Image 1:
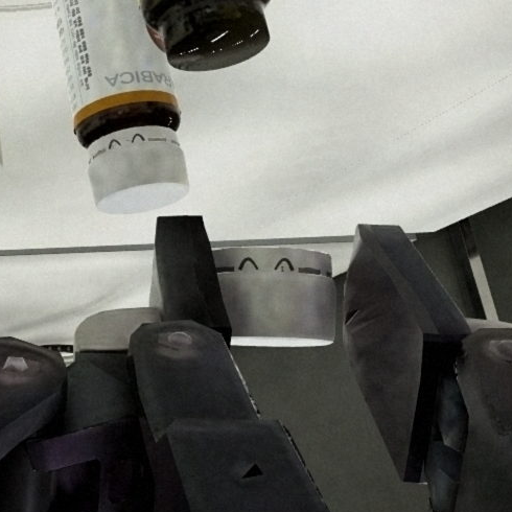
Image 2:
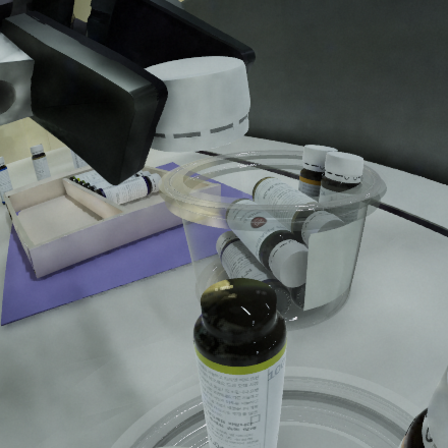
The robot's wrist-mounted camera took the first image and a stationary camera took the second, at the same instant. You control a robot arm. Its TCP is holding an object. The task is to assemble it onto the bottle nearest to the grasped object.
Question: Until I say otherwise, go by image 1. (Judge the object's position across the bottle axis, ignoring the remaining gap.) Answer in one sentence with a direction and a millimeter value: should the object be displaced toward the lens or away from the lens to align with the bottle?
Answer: It should be displaced 6 mm away from the lens.
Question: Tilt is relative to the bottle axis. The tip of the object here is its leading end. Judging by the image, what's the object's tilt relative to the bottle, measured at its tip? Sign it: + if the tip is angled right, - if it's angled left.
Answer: 13°
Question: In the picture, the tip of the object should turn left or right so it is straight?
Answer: left
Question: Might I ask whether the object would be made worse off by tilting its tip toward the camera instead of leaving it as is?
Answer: Yes
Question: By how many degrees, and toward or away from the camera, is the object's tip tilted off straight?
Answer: 4 degrees, toward the camera.
